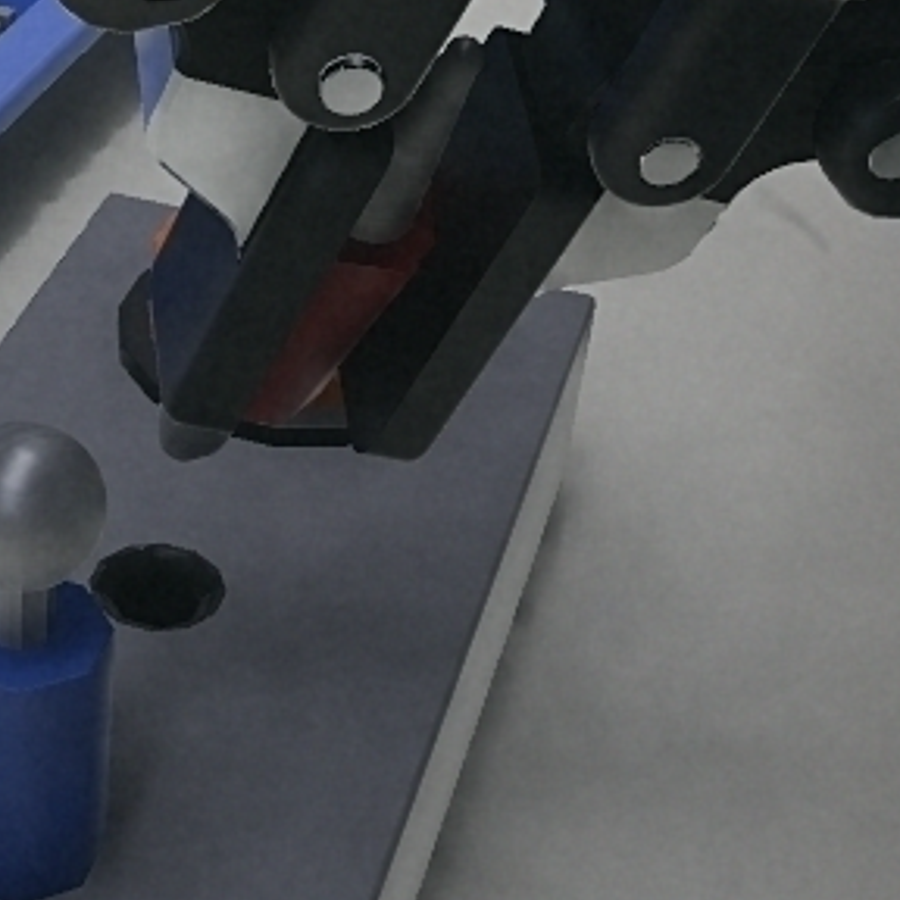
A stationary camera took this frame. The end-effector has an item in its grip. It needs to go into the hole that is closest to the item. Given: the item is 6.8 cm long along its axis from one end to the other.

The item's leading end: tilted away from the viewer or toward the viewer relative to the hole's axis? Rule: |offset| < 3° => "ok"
Away
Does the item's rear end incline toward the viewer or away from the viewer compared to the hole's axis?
Toward
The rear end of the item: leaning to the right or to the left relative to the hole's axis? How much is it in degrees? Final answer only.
19.3° right
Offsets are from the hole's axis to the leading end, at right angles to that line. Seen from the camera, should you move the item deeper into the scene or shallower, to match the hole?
Shallower
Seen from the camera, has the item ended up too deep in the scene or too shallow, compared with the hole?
Too deep
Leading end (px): x=179, y=442
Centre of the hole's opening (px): x=157, y=586
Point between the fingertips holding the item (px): x=279, y=369
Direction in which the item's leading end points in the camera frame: [-0.34, 0.48, 0.81]
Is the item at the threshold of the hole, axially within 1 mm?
No
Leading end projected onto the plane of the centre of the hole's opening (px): x=170, y=580
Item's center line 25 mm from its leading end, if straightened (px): x=191, y=242
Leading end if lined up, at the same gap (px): x=165, y=447
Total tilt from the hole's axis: 28.0°
